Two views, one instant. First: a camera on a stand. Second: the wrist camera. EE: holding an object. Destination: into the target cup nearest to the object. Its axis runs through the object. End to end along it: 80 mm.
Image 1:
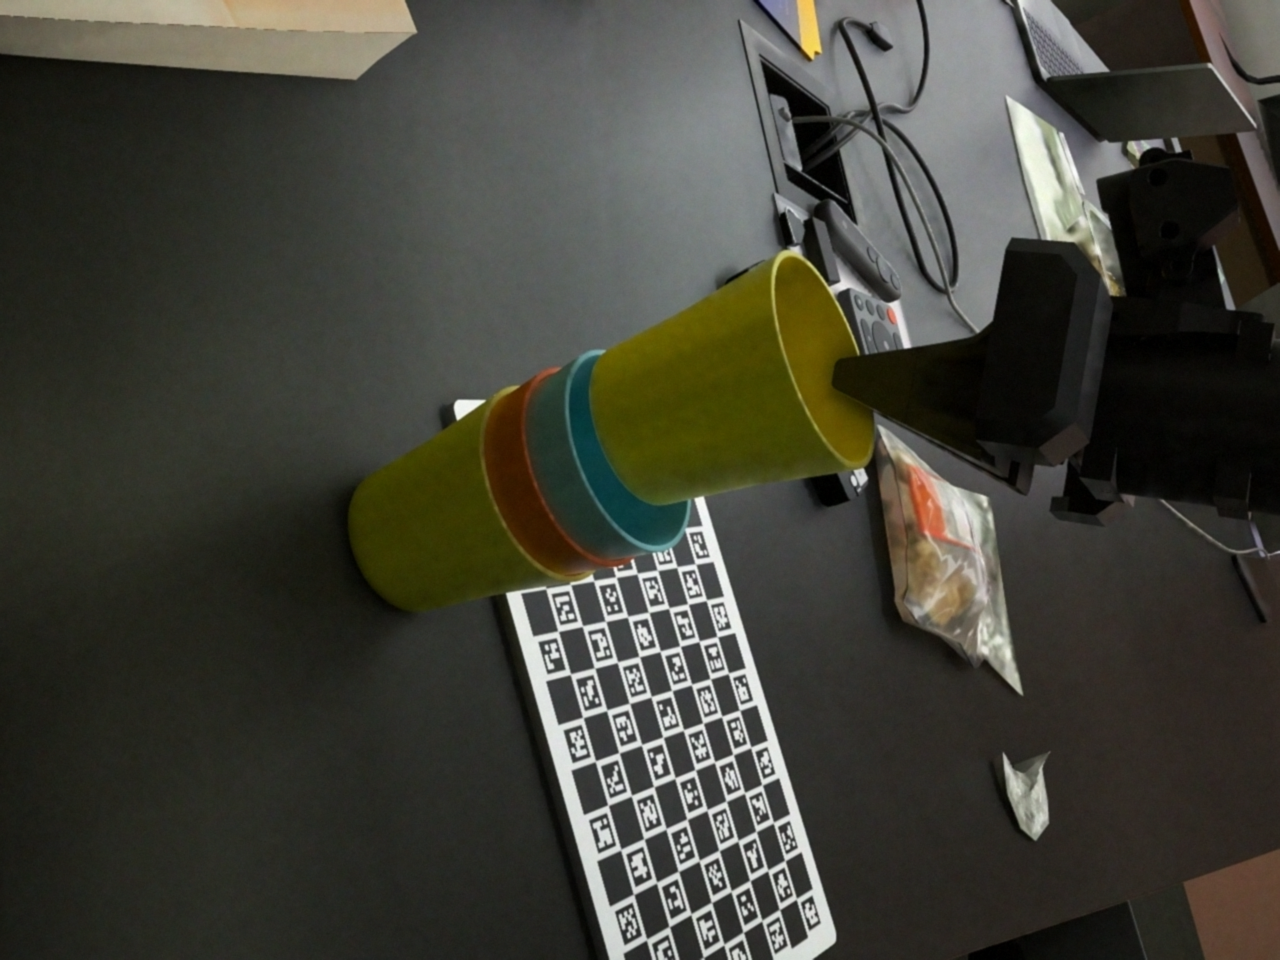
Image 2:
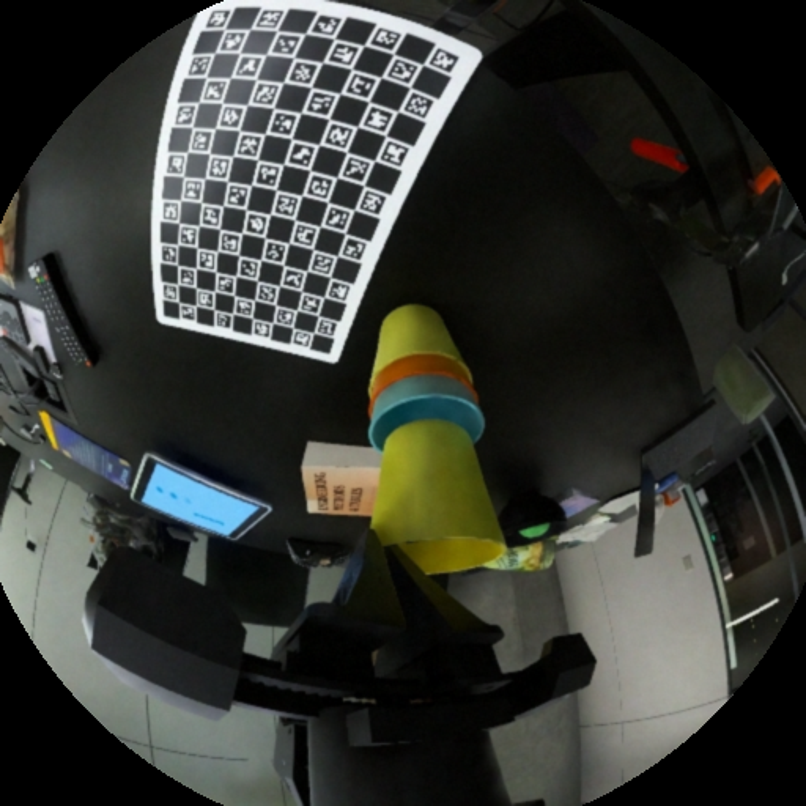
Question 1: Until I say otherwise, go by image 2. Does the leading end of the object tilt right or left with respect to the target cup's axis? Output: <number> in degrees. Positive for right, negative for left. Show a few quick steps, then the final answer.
Leading end at (427, 444)
50 mm back along its center line: (432, 511)
If it were straight, that would be at (436, 512)
The difference has a component of 3.6 px left
At about 1.68 px/mm, that's 3.6 / 1.68 = 2.1 mm
Its rear end leans asin(2.1 / 50) = 2° that way, so its leading end points right
=> 2
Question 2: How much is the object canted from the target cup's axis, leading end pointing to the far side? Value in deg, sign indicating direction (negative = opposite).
3
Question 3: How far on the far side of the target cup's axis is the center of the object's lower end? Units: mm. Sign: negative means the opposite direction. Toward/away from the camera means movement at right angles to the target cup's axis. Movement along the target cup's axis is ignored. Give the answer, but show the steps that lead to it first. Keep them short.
Image 2: leading end at (427, 444), target cup at (427, 434)
Image 1: leading end at (628, 430), target cup at (631, 449)
Let g be the gap along the axis, d the offset away from image 2's camera, and s the offset to the right in image 2
s ≈ -0.5 mm
In image 2 it looks 6.6 mm out along the axis: 0.83 g + 0.56 d = 6.6
In image 1 it looks -6.8 mm across the axis (down is positive): -0.93 d + 0.36 s = -6.8
Solving: g = 3.1 mm, d = 7.1 mm
=> 7.1
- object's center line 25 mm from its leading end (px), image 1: (687, 409)
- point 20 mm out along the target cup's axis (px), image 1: (675, 431)
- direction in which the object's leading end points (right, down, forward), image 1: [-0.85, 0.29, 0.44]
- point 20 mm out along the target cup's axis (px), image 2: (430, 460)
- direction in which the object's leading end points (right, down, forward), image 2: [-0.01, -0.72, 0.69]
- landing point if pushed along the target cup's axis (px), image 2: (427, 440)
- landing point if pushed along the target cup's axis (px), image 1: (621, 433)
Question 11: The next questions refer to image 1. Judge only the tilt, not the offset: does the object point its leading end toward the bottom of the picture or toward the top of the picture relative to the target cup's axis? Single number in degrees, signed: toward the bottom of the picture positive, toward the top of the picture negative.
-2
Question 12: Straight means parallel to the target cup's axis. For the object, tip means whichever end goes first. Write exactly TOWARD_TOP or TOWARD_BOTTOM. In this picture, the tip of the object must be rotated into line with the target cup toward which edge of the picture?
TOWARD_BOTTOM
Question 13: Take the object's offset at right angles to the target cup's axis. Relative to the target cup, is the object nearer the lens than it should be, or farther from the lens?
Nearer
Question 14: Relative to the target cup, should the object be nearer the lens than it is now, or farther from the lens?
Farther
